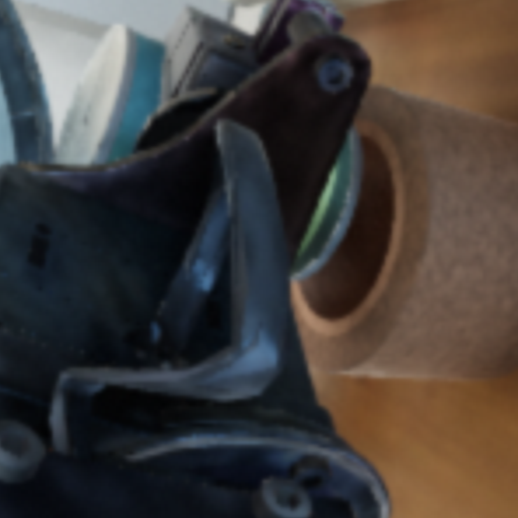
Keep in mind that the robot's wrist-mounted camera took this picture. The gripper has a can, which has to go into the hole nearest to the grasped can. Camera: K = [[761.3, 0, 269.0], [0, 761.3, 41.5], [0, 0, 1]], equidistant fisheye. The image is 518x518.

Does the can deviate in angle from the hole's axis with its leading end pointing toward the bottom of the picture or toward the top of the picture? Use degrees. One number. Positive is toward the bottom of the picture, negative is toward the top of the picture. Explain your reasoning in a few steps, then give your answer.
Leading end at (308, 195)
50 mm back along its center line: (116, 129)
If it were straight, that would be at (107, 150)
The difference has a component of 21.7 px toward the top of the picture
At about 4.58 px/mm, that's 21.7 / 4.58 = 4.7 mm
Its back end leans asin(4.7 / 50) = 5° that way, so its leading end points toward the bottom of the picture
So: 5
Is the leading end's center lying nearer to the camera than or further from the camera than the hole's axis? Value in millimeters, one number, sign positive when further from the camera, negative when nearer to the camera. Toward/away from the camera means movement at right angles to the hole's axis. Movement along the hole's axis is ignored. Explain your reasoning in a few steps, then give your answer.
Leading end at (308, 195), hole at (340, 226)
Gap along the axis ≈ 6.0 mm
Pushed straight in, it lands at (329, 199)
Its miss has a component of 15.5 px further from the camera
Scale that way ≈ 2.01 px/mm
Offset = 15.5 / 2.01 = 7.7 mm
So: 7.7
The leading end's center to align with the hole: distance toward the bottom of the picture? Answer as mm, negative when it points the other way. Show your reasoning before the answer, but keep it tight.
Leading end at (308, 195), hole at (340, 226)
Gap along the axis ≈ 6.0 mm
Pushed straight in, it lands at (329, 199)
Its miss has a component of 24.7 px toward the top of the picture
Scale that way ≈ 4.14 px/mm
Offset = 24.7 / 4.14 = 6.0 mm
So: 6.0
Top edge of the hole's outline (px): (358, 134)
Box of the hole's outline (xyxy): [295, 134, 394, 320]
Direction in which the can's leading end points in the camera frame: [0.85, 0.36, 0.39]
